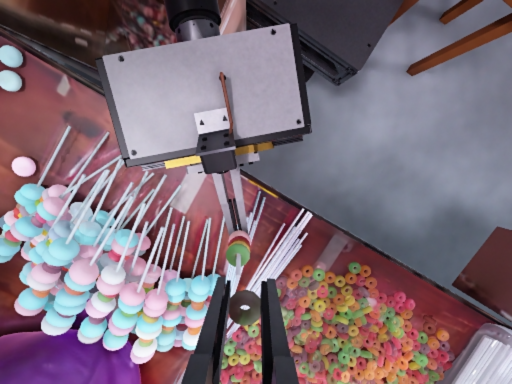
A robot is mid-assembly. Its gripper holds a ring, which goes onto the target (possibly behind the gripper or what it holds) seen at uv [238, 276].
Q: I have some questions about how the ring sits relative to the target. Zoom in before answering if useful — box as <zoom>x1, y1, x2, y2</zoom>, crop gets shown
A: <zoom>190, 250, 290, 350</zoom>
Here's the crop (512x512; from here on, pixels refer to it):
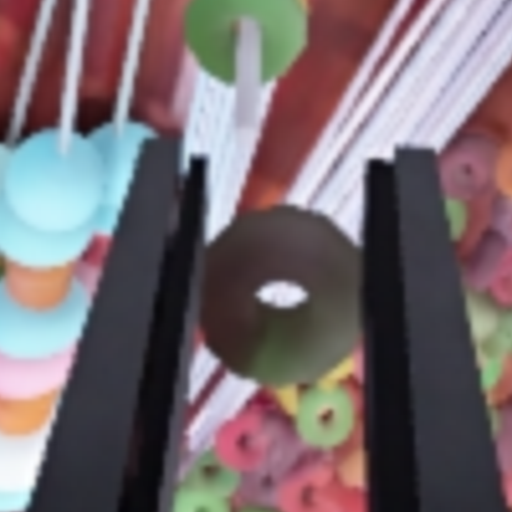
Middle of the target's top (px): x=246, y=137
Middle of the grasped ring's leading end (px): x=283, y=271
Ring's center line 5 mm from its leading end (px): x=282, y=302
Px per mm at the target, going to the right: 8.2
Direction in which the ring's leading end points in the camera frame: [-0.01, -0.18, 0.98]
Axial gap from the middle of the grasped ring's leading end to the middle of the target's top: 22.6 mm
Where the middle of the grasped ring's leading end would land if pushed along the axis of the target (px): x=278, y=159
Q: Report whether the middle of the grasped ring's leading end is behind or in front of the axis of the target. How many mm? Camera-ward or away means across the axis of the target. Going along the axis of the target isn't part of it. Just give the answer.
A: Behind, 3.0 mm
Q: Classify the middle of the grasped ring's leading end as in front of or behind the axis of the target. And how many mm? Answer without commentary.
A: Behind, 3.0 mm
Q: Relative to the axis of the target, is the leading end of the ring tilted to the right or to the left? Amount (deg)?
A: Right, 3°
